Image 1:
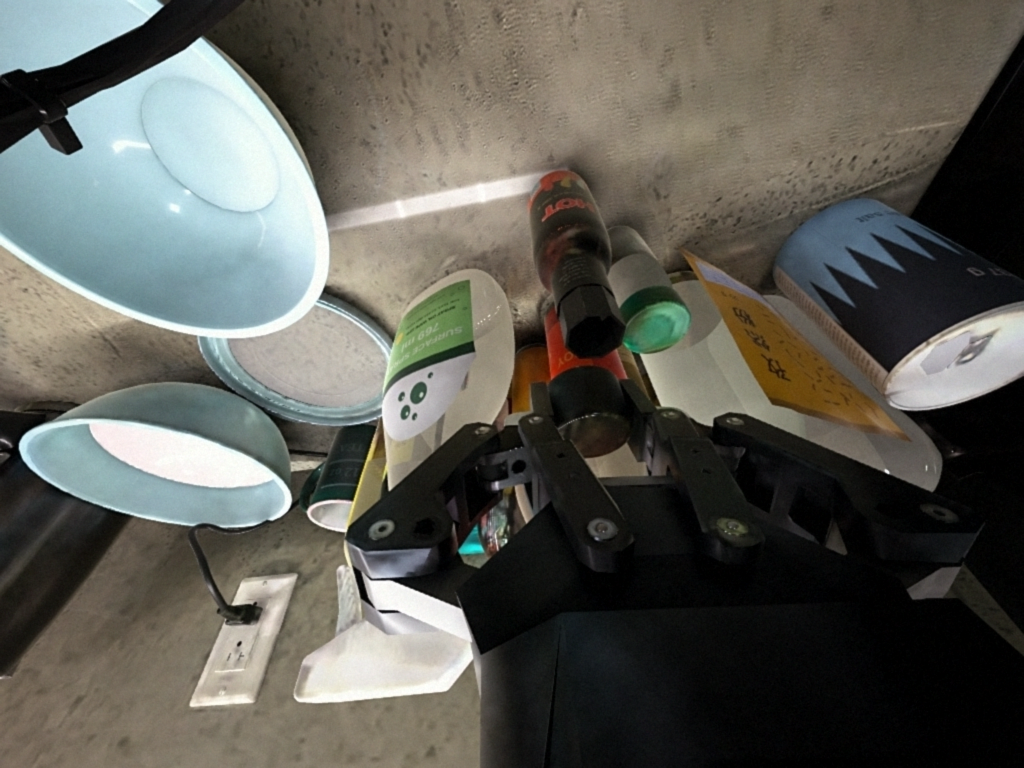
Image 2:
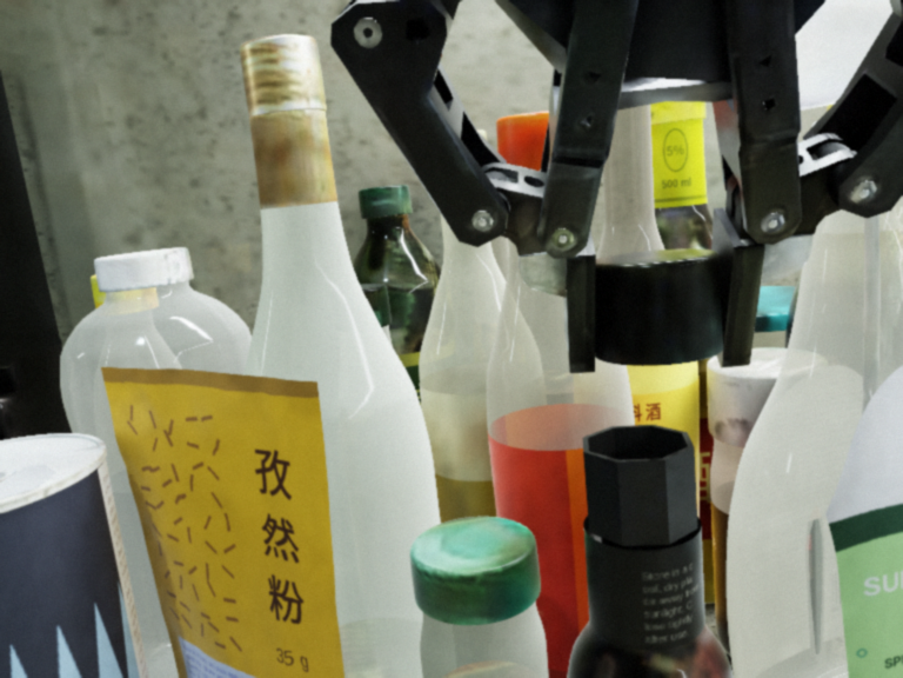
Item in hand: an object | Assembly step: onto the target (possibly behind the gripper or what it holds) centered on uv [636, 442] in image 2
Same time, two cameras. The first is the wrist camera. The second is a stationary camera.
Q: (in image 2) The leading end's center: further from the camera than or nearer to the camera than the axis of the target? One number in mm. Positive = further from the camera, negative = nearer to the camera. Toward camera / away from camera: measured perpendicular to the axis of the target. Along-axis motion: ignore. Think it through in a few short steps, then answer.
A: Image 2: leading end at (657, 350), target at (636, 442)
Image 1: leading end at (581, 391), target at (594, 337)
Let g be the gap along the axis, d the offset away from image 2's camera, and s the offset to the right in image 2
s ≈ 6.6 mm
In image 2 it looks 24.1 mm out along the axis: 0.94 g + 0.34 d - 0.01 s = 24.1
In image 1 it looks -12.6 mm across the axis (right is positive): -0.43 d - 0.9 s = -12.6
Solving: g = 20.1 mm, d = 15.5 mm
Answer: 15.5
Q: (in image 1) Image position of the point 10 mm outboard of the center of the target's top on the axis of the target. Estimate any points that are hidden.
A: (599, 351)
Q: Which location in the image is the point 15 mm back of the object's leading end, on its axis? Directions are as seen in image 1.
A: (587, 417)
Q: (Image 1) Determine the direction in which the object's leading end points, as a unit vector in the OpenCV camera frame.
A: [-0.04, -0.74, 0.68]
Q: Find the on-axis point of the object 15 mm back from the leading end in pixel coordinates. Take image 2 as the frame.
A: (654, 295)
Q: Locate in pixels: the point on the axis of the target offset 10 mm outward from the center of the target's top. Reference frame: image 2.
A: (634, 404)
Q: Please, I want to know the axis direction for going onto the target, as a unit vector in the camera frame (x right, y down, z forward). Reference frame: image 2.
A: [0.10, 0.98, 0.19]
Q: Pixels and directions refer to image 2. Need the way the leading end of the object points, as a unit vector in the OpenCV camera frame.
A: [0.11, 0.98, 0.18]
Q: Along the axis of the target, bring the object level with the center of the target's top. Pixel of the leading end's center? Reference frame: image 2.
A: (661, 422)
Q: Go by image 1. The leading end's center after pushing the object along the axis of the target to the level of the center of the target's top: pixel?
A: (574, 361)
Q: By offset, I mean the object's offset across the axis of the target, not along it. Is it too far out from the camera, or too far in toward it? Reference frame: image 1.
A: Too far out from the camera, 11.7 mm.
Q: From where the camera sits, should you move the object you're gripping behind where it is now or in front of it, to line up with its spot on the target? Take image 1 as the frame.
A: In front
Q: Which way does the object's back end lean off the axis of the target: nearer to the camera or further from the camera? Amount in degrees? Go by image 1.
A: 0°
